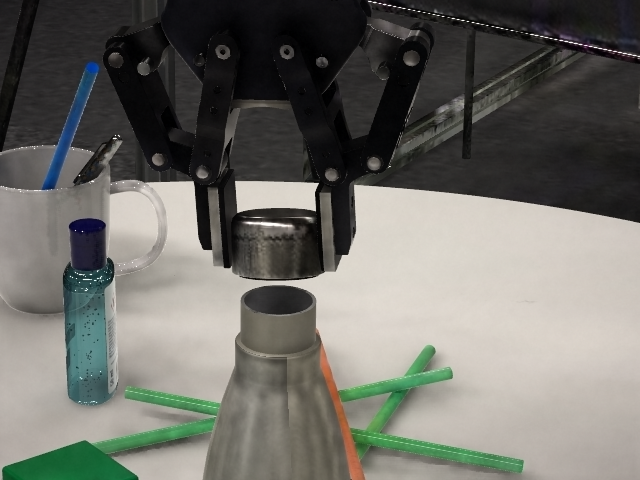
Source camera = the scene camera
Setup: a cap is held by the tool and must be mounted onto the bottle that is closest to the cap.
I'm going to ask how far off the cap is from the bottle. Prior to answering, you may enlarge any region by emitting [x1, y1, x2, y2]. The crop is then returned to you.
[200, 190, 380, 370]
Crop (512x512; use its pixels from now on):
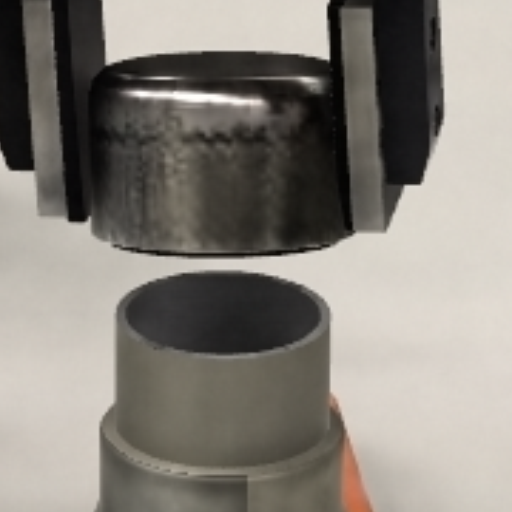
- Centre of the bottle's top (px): [223, 313]
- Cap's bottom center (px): [224, 240]
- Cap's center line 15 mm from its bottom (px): [223, 140]
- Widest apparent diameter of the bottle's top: 214 px
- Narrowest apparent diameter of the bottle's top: 87 px
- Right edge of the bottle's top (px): [332, 314]
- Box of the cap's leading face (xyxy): [92, 221, 356, 260]
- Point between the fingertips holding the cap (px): [232, 209]
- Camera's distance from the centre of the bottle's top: 91.0 cm
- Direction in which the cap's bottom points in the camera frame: [0.01, 0.99, 0.13]
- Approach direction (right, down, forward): [-0.01, 0.92, 0.38]
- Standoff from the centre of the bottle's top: 11.7 mm
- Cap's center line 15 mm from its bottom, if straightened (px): [224, 146]
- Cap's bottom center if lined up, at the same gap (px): [223, 240]
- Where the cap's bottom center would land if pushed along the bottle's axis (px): [223, 313]

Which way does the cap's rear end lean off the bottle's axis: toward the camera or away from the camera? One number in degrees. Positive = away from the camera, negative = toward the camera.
15
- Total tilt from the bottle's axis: 15°
